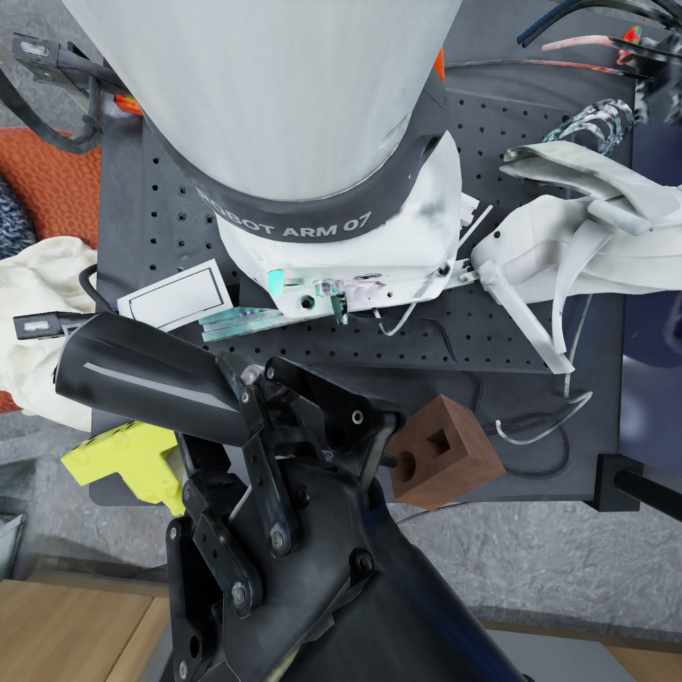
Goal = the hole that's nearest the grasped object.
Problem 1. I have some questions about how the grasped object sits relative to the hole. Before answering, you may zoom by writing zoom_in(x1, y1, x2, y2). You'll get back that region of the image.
zoom_in(350, 420, 450, 520)
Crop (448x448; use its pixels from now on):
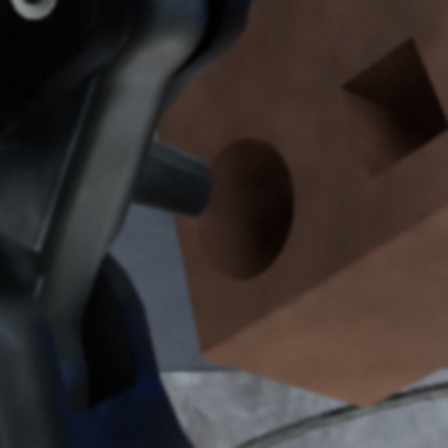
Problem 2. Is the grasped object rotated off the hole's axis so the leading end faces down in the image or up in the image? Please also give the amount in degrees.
up, 1 degree
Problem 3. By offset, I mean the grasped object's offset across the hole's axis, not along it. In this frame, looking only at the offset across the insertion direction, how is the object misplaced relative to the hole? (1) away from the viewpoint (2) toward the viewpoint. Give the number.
2
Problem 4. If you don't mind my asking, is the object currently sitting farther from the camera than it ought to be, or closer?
closer
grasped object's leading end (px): [192, 188]
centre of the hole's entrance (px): [243, 206]
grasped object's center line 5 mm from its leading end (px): [172, 181]
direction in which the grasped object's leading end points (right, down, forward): [0.81, 0.43, 0.39]
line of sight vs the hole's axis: 47 degrees
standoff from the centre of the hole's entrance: 16.0 mm
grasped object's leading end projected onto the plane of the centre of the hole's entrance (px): [255, 211]
